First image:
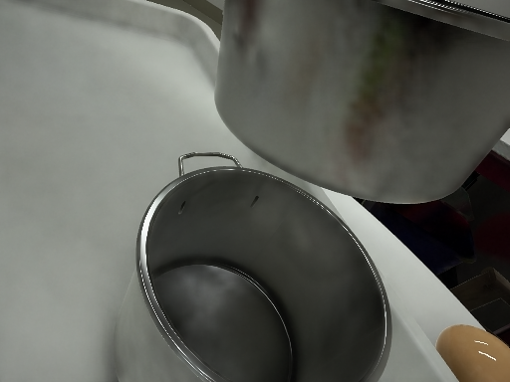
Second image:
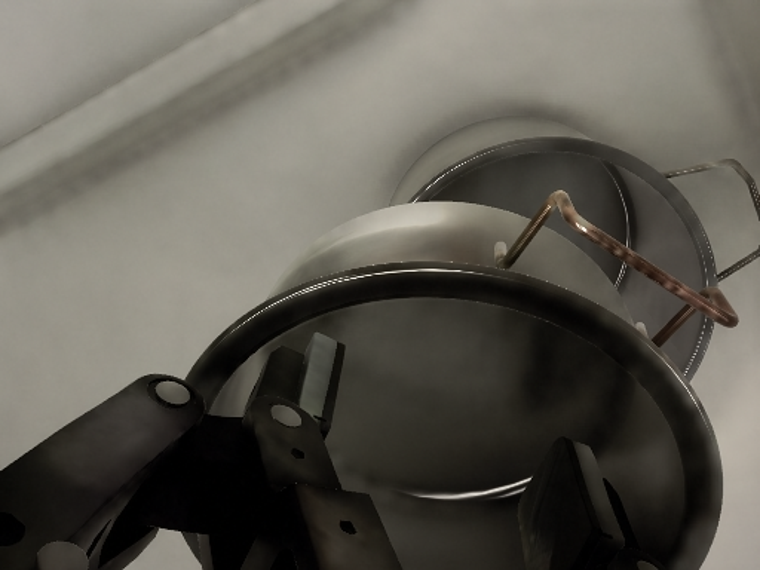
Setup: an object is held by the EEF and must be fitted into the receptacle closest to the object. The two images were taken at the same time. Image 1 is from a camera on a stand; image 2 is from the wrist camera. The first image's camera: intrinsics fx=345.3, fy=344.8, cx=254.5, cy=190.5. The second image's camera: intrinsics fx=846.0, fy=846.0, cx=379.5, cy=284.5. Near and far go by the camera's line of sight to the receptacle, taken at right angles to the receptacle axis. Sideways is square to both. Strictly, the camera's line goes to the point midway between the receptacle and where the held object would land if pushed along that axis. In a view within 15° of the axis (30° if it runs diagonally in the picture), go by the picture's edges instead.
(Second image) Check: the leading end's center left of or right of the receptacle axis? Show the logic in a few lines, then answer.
Leading end at (443, 365), receptacle at (541, 313)
Gap along the axis ≈ 40.3 mm
Pushed straight in, it lands at (434, 304)
Its miss has a component of 99.1 px left
Scale that way ≈ 3.67 px/mm
Offset = 99.1 / 3.67 = 27.0 mm
=> Left

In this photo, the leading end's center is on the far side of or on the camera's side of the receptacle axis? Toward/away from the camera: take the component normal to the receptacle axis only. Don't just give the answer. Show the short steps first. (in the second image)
The second image: leading end at (443, 365), receptacle at (541, 313)
The first image: leading end at (333, 130), receptacle at (277, 260)
Let g be the gap along the axis, d the offset away from the second image's camera, and s the offset to the right in the second image
s ≈ -27.0 mm
In the second image it looks 1.6 mm out along the axis: 0.39 g + 0.91 d + 0.13 s = 1.6
In the first image it looks 47.0 mm out along the axis: 0.71 g - 0.54 d - 0.44 s = 47.0
Solving: g = 40.5 mm, d = -11.8 mm
=> Camera's side

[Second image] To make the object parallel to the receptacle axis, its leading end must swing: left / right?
Left

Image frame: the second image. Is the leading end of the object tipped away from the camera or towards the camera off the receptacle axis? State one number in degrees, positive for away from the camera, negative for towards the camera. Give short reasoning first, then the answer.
Leading end at (443, 365)
30 mm back along its center line: (437, 453)
If it were straight, that would be at (452, 429)
The difference has a component of 20.9 px away from the camera
At about 4.53 px/mm, that's 20.9 / 4.53 = 4.6 mm
Its rear end leans asin(4.6 / 30) = 9° that way, so its leading end points towards the camera
=> -9
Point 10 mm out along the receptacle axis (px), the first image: (290, 243)
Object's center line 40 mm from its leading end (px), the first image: (385, 5)
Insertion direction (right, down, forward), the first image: [-0.42, 0.67, 0.61]
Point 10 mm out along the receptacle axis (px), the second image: (547, 327)
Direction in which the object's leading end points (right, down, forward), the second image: [0.11, -0.50, 0.86]
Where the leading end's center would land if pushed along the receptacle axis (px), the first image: (280, 205)

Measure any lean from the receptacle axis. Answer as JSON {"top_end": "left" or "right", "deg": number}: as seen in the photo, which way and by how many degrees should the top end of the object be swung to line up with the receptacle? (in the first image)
{"top_end": "right", "deg": 13}

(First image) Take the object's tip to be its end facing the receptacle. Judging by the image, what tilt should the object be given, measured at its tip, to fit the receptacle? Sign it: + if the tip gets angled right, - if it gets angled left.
-13°
